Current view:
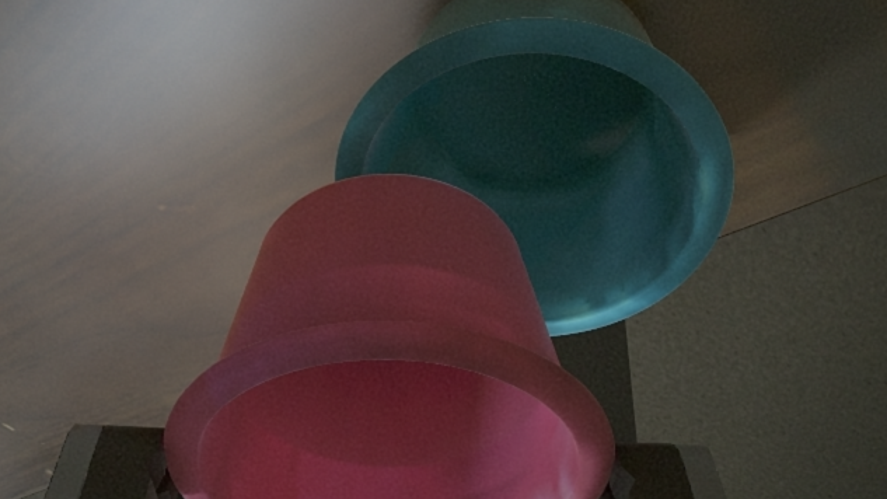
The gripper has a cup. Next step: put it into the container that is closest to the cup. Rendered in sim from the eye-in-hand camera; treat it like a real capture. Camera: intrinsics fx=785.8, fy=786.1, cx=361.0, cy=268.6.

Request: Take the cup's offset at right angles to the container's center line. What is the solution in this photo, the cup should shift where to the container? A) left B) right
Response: B
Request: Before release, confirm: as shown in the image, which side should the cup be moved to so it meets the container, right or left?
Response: Right
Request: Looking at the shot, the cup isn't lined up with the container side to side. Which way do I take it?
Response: Right
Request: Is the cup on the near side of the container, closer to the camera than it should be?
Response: No
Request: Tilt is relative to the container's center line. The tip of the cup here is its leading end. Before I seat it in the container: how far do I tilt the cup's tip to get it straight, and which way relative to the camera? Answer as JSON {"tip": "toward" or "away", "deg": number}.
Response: {"tip": "away", "deg": 2}
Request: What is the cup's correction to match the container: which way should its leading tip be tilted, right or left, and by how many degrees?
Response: Right, 8 degrees
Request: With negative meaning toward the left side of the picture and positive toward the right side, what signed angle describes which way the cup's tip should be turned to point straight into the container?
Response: +8°
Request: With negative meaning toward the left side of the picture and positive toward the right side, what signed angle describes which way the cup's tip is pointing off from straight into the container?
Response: -8°
